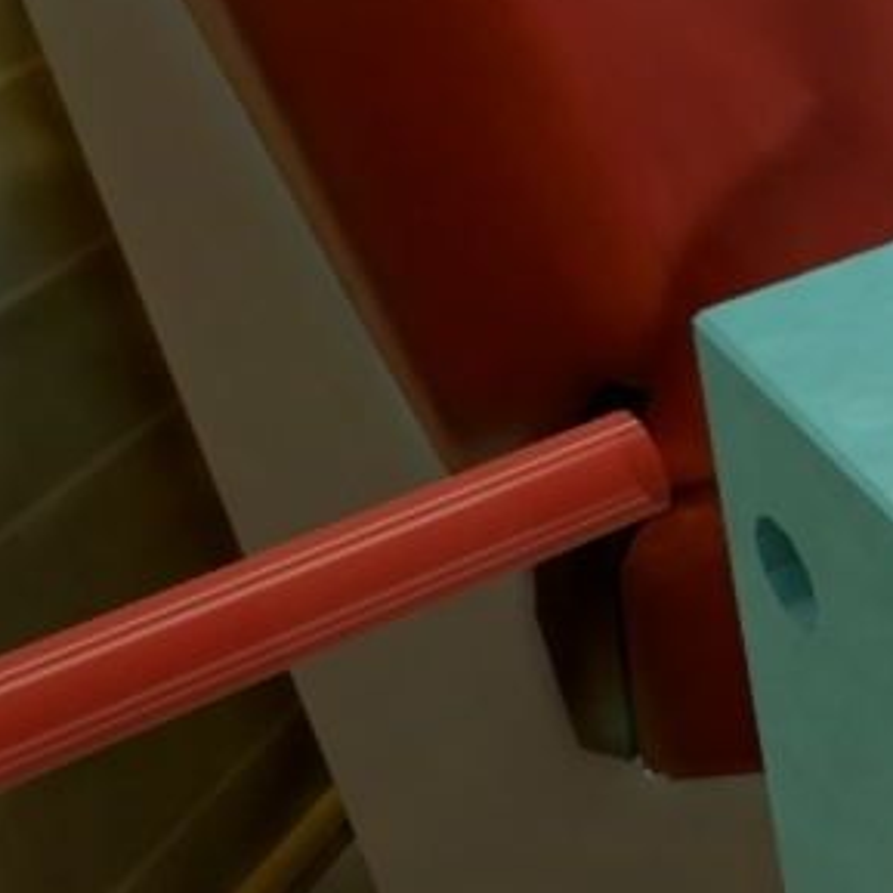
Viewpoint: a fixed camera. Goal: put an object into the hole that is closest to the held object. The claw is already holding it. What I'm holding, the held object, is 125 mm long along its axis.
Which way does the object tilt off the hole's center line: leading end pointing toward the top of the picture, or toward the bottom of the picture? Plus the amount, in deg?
up, 1°

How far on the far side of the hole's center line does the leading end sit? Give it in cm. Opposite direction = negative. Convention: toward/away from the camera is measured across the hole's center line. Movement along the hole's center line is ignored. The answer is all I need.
-0.52

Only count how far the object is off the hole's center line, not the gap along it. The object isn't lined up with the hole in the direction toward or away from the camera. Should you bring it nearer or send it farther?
Farther

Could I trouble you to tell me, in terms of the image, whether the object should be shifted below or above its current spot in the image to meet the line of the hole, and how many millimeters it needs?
Below, 8.3 mm

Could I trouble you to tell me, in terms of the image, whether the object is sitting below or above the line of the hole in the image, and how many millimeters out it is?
Above, 8.3 mm

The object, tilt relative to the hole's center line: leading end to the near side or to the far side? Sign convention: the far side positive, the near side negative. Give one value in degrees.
+1
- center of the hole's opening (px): (786, 573)
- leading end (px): (642, 459)
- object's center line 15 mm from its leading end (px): (348, 580)
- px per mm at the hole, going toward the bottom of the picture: 18.5
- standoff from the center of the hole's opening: 0.60 cm
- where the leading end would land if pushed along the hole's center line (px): (751, 417)
